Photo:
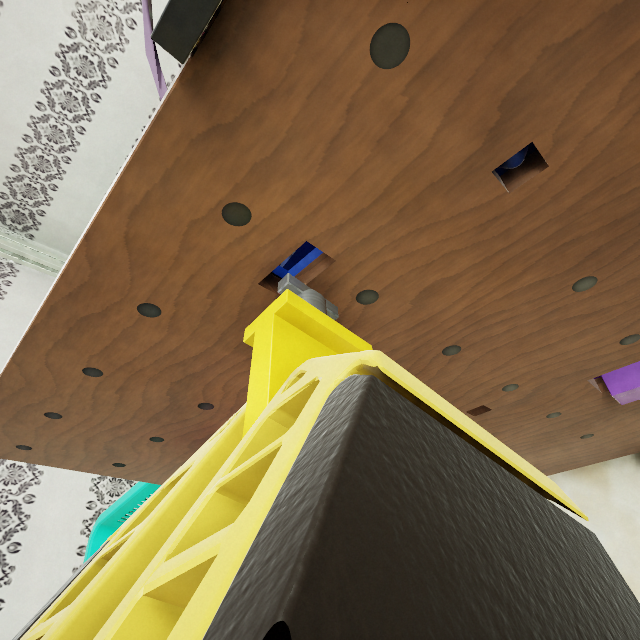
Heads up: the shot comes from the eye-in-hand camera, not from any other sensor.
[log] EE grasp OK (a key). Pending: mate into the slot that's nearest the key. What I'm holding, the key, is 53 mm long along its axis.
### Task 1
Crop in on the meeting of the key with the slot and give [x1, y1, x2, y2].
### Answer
[170, 190, 420, 440]
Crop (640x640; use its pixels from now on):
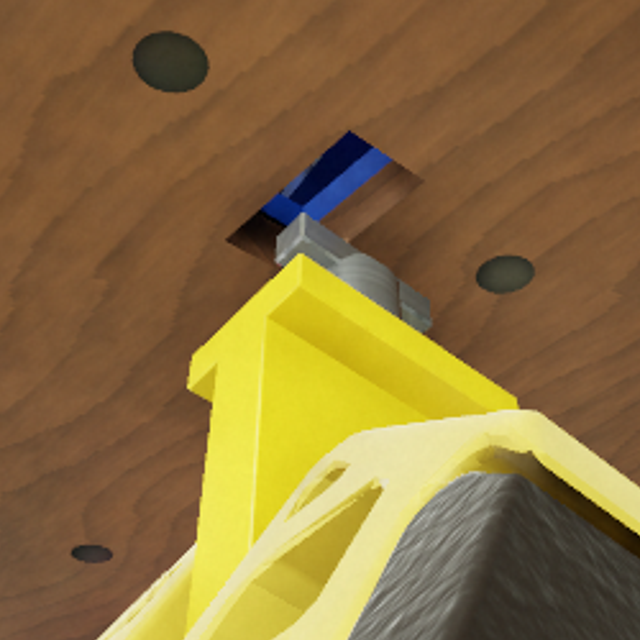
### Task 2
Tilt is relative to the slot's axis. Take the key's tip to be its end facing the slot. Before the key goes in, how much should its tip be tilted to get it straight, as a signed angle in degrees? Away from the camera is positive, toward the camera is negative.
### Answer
-11°
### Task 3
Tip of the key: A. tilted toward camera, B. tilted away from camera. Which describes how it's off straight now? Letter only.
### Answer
B
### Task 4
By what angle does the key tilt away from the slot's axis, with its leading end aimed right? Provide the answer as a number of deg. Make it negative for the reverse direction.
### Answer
+1
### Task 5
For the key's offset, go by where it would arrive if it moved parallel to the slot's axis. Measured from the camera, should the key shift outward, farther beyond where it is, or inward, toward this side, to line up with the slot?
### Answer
Inward
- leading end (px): x=355, y=269
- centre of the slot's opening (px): x=322, y=211
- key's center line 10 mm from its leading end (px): x=357, y=339
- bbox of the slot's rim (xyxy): [226, 131, 423, 279]
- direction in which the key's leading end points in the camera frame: [-0.04, -0.66, 0.75]
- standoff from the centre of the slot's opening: 4 mm
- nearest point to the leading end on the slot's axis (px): x=322, y=240
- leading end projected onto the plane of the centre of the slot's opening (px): x=353, y=239
